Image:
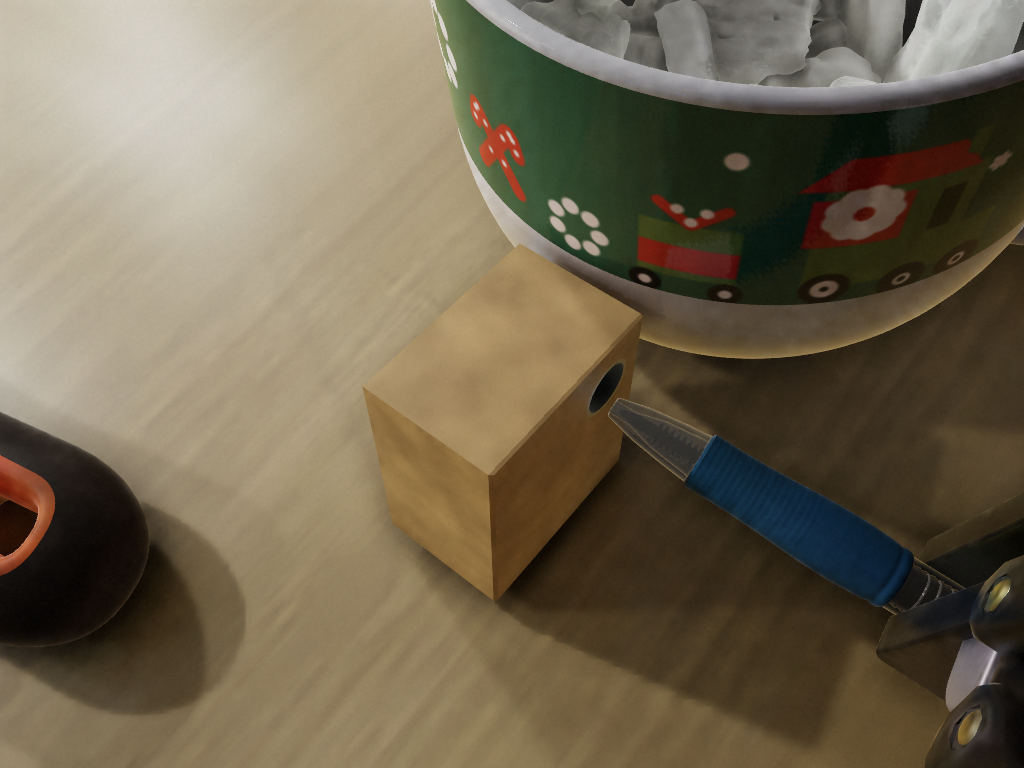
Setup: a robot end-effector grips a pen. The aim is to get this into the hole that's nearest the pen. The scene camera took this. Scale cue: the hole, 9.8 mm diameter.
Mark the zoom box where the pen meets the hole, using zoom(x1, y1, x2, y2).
zoom(550, 320, 780, 550)
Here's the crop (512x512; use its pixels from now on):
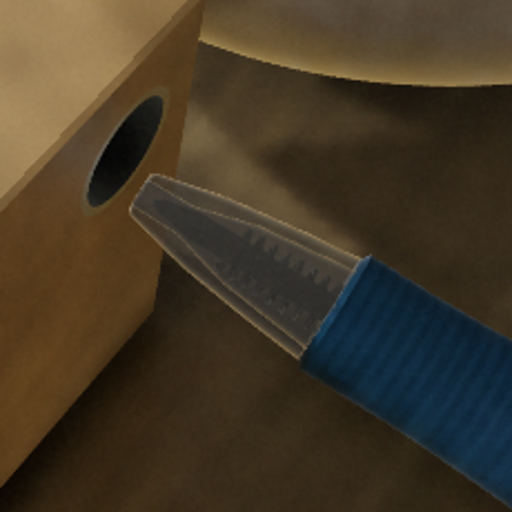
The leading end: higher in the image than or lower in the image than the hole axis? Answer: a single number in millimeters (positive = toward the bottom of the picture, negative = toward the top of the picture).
2.1
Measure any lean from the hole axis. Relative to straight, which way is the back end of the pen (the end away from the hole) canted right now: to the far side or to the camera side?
Far side
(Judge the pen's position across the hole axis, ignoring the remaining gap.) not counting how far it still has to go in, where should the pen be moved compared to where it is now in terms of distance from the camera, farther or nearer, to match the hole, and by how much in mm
nearer, 3.4 mm
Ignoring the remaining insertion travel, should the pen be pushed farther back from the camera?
No.
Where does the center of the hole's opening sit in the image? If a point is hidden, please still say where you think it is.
(125, 151)
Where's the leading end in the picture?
(139, 192)
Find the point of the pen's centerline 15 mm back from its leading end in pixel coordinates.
(308, 297)
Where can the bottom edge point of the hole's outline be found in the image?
(91, 206)
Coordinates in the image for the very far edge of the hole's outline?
(140, 161)
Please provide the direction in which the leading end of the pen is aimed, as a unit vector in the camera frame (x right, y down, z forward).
[-0.83, -0.53, 0.17]
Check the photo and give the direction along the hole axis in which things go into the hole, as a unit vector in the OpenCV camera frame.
[-0.78, -0.51, 0.37]
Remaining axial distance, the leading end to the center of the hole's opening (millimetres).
1.7 mm
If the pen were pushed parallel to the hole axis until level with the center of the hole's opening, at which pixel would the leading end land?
(122, 181)
